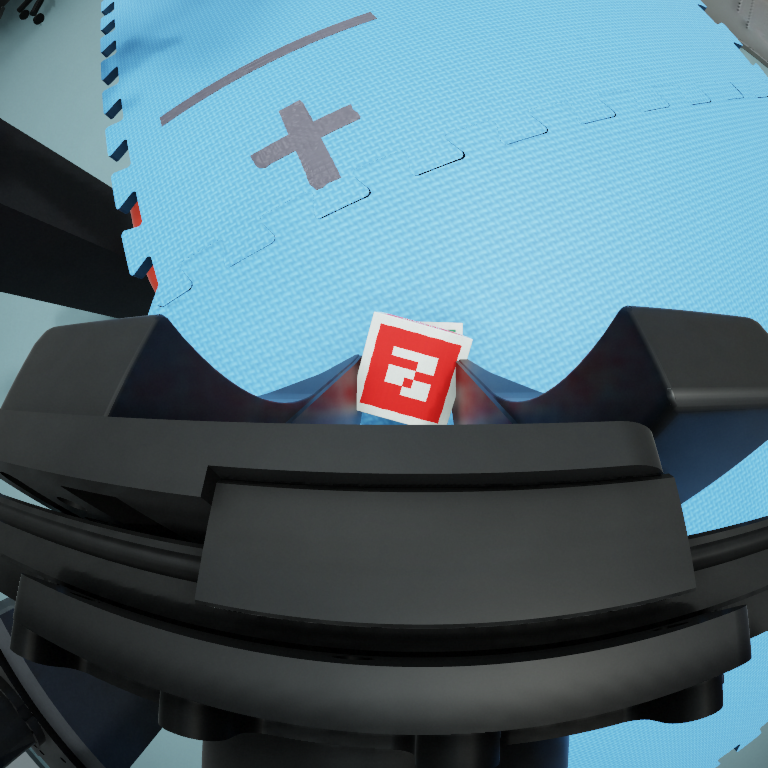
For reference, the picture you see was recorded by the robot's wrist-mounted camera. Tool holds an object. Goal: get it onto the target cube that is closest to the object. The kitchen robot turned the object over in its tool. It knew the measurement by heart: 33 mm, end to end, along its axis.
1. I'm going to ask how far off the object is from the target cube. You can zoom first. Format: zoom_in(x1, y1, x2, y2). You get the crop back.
zoom_in(320, 270, 500, 450)
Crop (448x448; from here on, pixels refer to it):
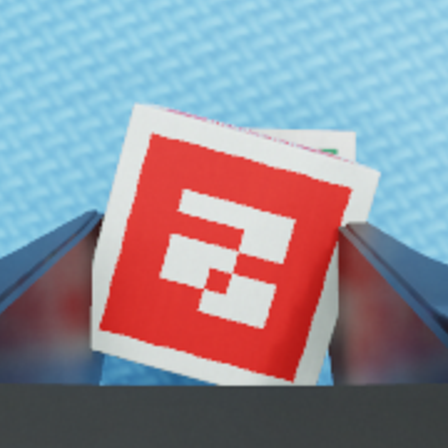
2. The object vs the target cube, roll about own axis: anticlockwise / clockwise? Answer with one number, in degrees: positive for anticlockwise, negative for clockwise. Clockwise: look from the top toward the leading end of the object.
-14
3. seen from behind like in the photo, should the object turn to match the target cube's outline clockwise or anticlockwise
anticlockwise
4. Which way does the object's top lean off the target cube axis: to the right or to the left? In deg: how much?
1 degree right
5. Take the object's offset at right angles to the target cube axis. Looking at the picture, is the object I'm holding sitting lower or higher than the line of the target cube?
lower
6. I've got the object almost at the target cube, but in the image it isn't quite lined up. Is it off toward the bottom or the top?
bottom
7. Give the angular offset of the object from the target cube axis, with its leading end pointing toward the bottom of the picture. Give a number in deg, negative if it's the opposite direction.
-11
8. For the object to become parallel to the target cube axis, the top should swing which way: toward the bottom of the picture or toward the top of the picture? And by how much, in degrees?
11 degrees up
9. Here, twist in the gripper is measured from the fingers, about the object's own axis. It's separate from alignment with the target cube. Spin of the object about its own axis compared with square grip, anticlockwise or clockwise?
Clockwise
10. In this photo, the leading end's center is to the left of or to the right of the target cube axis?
Left
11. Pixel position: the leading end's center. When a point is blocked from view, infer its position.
(223, 228)
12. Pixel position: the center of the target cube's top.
(255, 225)
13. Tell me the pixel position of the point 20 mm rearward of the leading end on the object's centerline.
(223, 245)
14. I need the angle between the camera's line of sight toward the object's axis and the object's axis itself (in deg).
7
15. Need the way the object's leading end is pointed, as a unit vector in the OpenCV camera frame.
[0.06, -0.18, 0.98]
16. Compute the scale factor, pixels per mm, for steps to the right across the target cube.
6.1
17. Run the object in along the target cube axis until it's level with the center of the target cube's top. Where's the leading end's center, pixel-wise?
(224, 230)
